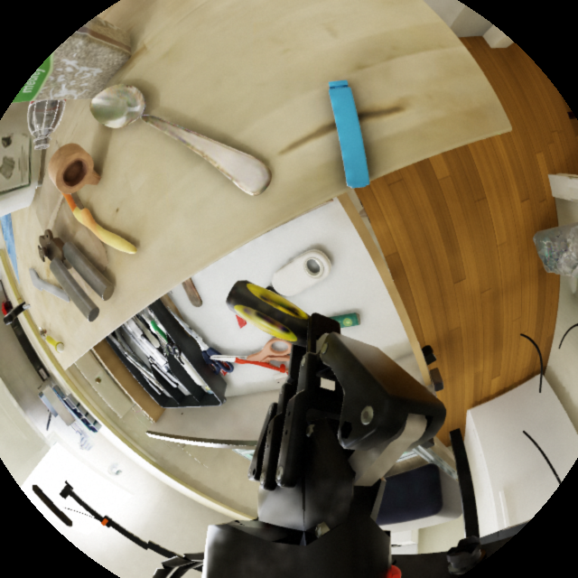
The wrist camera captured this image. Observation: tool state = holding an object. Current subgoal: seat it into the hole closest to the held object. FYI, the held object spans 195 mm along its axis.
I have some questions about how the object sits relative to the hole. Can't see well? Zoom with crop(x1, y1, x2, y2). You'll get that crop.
crop(0, 50, 330, 380)
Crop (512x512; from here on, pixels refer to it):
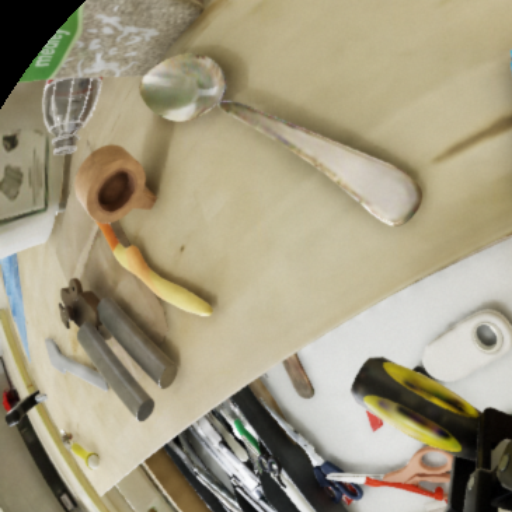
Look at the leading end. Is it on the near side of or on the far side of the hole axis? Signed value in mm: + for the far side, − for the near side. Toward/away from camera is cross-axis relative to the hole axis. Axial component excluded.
16.0
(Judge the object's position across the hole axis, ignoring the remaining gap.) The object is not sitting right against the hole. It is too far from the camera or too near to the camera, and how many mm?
Too far from the camera, by 16.0 mm.
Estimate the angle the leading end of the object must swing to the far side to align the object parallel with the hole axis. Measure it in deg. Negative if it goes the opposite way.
-6
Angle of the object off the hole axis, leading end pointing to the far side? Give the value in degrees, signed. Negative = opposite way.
6
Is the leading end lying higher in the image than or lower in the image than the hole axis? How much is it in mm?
Higher, 14.7 mm
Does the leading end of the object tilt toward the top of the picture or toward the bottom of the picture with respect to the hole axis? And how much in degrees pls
Down, 9°
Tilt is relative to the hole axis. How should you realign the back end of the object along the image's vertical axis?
Tilt it down
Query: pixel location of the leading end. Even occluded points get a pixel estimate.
(359, 374)
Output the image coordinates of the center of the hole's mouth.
(116, 191)
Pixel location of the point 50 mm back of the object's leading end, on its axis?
(457, 428)
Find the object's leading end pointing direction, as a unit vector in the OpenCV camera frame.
[-0.88, -0.48, -0.02]
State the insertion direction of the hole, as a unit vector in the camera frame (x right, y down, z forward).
[-0.78, -0.62, -0.10]
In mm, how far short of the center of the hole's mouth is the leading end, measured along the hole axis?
180.0 mm
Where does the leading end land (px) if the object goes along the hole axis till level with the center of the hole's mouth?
(146, 186)
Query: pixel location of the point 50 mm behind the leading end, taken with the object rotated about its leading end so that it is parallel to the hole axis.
(446, 442)
